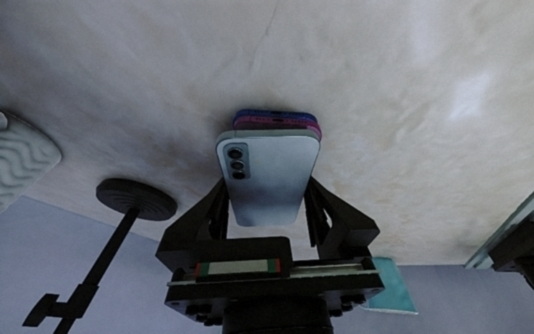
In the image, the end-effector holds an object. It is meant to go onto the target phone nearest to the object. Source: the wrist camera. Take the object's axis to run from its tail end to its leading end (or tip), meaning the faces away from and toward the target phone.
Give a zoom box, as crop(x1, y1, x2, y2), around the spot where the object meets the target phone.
crop(190, 40, 400, 250)
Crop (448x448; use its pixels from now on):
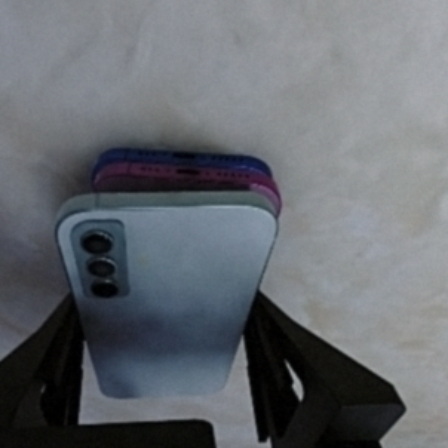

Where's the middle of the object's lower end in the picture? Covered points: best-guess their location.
(164, 319)

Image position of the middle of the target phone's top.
(177, 299)

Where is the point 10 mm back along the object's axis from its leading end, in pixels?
(165, 339)

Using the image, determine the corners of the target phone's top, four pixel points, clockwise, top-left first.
(85, 171), (290, 185), (227, 368), (118, 359)

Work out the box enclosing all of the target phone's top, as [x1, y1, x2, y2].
[85, 171, 290, 368]

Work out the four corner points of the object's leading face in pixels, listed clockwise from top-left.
(49, 192), (282, 188), (220, 382), (103, 387)

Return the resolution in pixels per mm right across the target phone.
2.0

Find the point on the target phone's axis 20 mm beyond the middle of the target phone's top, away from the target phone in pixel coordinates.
(174, 334)

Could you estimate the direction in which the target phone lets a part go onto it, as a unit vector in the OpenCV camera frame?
[0.09, -0.77, 0.63]

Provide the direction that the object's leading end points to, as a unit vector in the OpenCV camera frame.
[-0.05, -0.77, 0.64]

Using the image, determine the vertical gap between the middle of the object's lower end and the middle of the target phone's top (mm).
17.4 mm

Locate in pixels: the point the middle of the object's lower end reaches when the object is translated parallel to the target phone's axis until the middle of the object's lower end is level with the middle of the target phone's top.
(167, 289)

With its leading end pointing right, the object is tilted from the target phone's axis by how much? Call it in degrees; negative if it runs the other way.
-8

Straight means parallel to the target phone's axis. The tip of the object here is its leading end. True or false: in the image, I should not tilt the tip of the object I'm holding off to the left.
True

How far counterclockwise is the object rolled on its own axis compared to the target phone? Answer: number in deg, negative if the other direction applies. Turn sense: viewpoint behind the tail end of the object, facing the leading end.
0

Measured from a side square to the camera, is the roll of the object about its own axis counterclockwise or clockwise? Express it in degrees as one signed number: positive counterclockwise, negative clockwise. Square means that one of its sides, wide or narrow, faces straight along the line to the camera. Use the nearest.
-3

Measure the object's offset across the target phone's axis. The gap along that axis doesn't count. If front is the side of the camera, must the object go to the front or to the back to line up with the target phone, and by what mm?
To the back, 7.8 mm.

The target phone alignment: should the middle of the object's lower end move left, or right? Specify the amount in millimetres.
Right, 5.6 mm

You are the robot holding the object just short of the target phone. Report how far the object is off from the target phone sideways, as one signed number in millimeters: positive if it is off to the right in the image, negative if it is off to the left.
-5.6 mm

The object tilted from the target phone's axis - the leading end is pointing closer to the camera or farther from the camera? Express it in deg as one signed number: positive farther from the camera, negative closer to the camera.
1

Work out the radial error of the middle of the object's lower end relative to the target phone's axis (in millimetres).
9.5 mm
